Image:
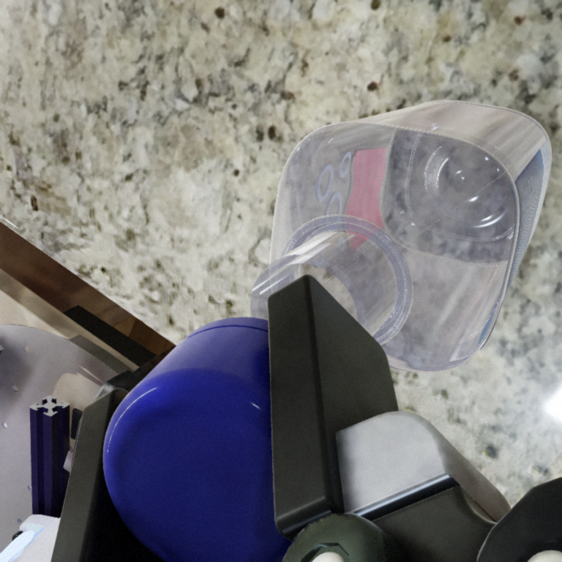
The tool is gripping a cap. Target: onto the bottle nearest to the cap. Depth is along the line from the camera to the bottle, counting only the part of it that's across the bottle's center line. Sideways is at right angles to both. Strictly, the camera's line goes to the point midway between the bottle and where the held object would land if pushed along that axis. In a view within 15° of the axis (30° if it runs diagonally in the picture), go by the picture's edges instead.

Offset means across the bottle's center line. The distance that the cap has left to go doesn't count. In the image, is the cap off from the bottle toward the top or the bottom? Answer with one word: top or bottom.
bottom
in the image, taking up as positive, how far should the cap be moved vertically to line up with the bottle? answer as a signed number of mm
+6.0 mm
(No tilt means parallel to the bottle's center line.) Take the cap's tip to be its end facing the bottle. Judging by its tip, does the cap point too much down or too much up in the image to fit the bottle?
up
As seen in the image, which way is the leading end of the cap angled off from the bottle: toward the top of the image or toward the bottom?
top
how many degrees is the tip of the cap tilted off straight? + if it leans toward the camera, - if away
-8°
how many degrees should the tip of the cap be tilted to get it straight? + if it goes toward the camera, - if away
+8°
